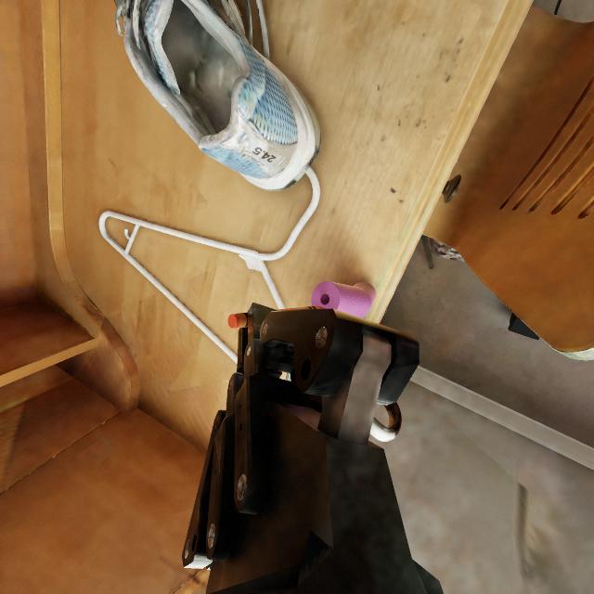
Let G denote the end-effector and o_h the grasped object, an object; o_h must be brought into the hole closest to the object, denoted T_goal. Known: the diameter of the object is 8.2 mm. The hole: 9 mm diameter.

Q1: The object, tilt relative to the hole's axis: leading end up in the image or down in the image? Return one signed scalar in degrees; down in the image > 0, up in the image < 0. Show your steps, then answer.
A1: Leading end at (325, 310)
50 mm back along its center line: (281, 315)
If it were straight, that would be at (278, 306)
The difference has a component of 8.6 px down in the image
At about 1.55 px/mm, that's 8.6 / 1.55 = 5.5 mm
Its rear end leans asin(5.5 / 50) = 6° that way, so its leading end points up in the image
Answer: -6
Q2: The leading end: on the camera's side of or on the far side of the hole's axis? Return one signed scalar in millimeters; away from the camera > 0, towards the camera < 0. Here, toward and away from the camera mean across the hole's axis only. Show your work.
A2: Leading end at (325, 310), hole at (324, 299)
Gap along the axis ≈ 3.6 mm
Pushed straight in, it lands at (328, 310)
Its miss has a component of 4.3 px towards the camera
Scale that way ≈ 1.02 px/mm
Offset = 4.3 / 1.02 = 4.2 mm
Answer: -4.2
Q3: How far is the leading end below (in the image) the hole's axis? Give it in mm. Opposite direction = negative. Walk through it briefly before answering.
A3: Leading end at (325, 310), hole at (324, 299)
Gap along the axis ≈ 3.6 mm
Pushed straight in, it lands at (328, 310)
Its miss has a component of 10.6 px down in the image
Scale that way ≈ 1.27 px/mm
Offset = 10.6 / 1.27 = 8.3 mm
Answer: +8.3
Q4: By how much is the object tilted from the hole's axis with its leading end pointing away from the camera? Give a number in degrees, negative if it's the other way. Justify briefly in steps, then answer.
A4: Leading end at (325, 310)
50 mm back along its center line: (281, 315)
If it were straight, that would be at (278, 306)
The difference has a component of 3.2 px towards the camera
At about 1.07 px/mm, that's 3.2 / 1.07 = 3.0 mm
Its rear end leans asin(3.0 / 50) = 3° that way, so its leading end points away from the camera
Answer: +3
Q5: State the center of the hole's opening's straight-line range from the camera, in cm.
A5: 23.6 cm
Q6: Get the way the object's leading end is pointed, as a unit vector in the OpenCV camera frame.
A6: [0.64, -0.03, 0.77]
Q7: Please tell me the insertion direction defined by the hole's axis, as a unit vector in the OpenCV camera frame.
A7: [0.68, 0.08, 0.73]
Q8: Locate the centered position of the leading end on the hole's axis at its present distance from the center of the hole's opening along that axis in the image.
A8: (322, 299)
